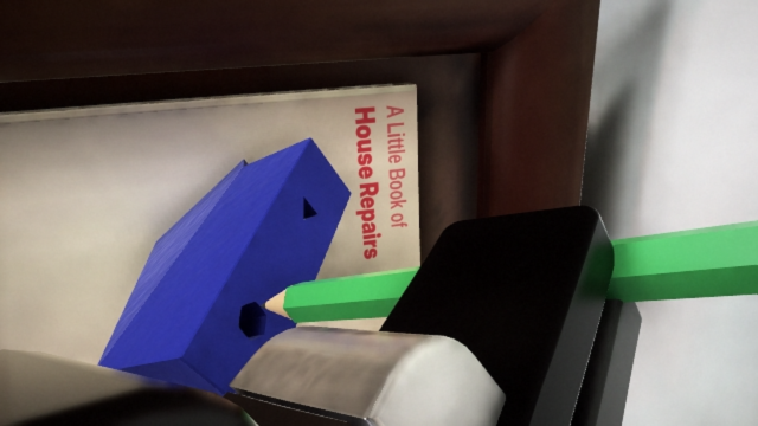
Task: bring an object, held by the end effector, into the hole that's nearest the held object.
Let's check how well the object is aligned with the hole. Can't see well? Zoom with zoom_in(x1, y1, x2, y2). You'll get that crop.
zoom_in(150, 150, 390, 390)
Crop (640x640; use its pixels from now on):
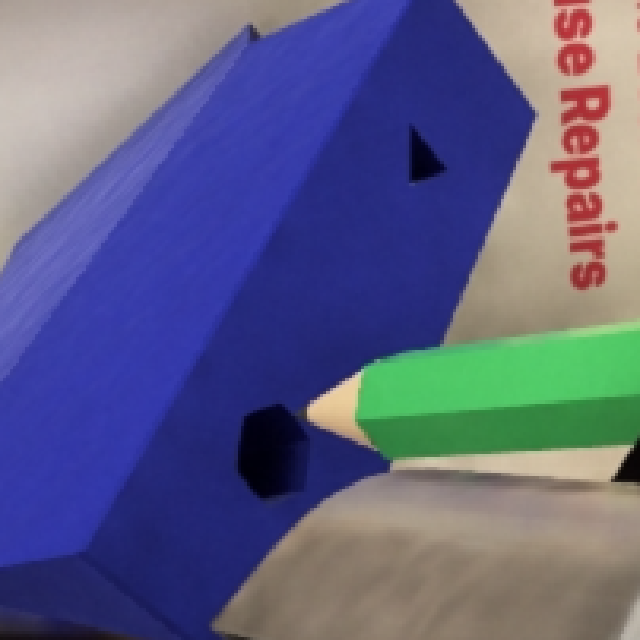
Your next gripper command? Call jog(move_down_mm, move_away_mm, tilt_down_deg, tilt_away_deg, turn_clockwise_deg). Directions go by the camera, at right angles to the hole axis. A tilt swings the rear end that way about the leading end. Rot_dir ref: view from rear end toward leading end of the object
jog(2.7, 6.9, -5, 8, 0)
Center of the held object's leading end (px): [295, 415]
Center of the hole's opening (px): [274, 454]
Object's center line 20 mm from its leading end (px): [483, 396]
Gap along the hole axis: 10 mm
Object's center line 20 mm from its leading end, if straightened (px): [505, 366]
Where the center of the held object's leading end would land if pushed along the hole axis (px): [205, 435]
